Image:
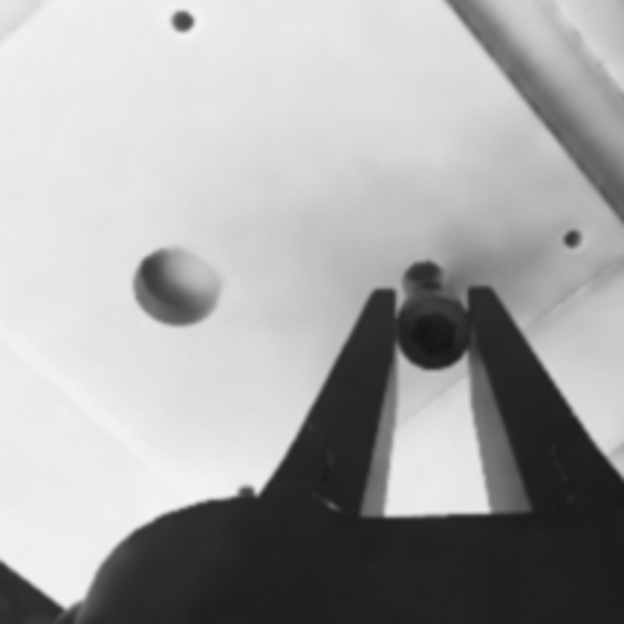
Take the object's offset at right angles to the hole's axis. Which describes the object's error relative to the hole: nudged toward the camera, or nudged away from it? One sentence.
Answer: It's nudged away from the camera.
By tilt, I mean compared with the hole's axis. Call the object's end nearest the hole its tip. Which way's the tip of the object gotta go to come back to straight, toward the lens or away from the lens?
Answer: Toward
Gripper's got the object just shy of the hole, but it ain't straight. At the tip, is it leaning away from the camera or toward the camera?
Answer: Away
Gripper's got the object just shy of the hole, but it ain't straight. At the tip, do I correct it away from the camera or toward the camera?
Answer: Toward
